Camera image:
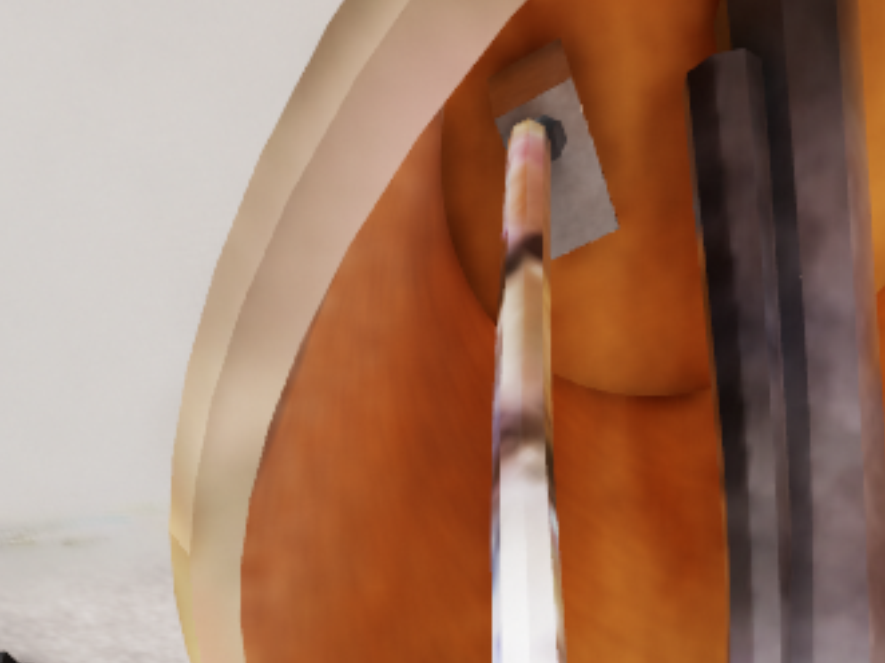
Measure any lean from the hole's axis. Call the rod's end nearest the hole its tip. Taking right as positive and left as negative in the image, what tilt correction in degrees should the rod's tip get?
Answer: -5°
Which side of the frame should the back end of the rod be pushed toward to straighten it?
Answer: Right
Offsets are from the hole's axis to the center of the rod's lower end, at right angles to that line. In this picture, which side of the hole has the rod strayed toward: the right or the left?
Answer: It has strayed toward the left.
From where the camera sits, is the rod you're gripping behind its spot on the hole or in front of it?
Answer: In front
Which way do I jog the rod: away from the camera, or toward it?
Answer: away
